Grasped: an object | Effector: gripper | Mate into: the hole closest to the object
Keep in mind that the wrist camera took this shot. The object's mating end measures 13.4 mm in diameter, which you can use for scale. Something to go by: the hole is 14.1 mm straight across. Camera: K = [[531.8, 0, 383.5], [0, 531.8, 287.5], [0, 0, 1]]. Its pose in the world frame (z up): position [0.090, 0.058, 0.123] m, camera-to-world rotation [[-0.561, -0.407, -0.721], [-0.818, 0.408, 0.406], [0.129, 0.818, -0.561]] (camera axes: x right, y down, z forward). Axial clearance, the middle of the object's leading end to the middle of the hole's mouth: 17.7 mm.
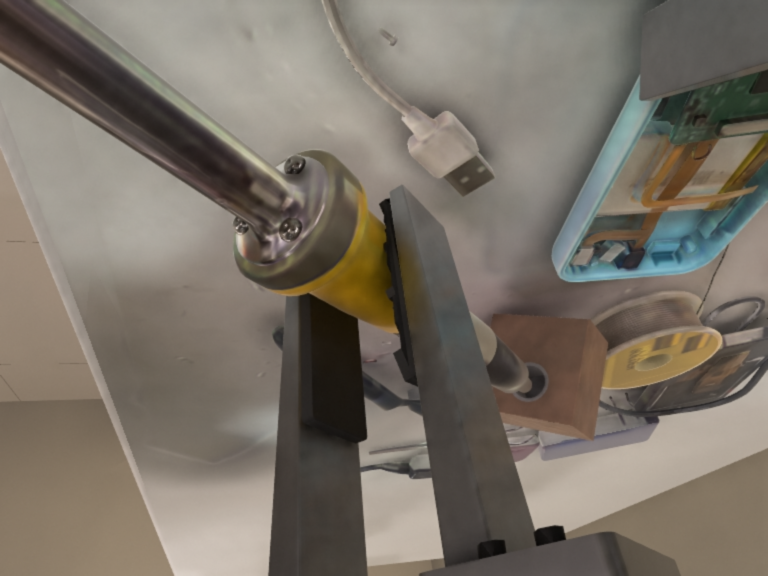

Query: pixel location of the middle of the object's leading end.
[524, 385]

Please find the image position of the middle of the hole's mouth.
[528, 381]

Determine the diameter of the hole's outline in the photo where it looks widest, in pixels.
34

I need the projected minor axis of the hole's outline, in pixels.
31

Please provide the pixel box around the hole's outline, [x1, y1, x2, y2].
[512, 365, 545, 398]

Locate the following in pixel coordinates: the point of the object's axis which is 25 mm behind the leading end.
[497, 365]

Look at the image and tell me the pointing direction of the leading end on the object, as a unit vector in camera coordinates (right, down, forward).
[0.57, 0.40, 0.72]

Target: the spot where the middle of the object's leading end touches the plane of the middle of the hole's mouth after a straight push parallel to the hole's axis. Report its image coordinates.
[540, 396]

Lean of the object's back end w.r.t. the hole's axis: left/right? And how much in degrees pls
1° left

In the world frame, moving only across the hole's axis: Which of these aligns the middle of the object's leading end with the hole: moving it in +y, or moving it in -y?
+y

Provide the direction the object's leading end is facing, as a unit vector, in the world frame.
[-1.00, -0.01, 0.00]

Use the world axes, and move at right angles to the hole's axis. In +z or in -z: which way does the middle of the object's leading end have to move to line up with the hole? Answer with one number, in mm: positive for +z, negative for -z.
-7.8

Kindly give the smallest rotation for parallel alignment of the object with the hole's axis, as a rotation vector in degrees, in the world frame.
[0, 0, -1]

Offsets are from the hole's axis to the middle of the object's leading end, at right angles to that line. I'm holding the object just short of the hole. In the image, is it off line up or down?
down

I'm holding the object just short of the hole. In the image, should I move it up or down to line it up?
up

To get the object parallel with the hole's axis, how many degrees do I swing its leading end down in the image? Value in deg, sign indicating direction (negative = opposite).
0
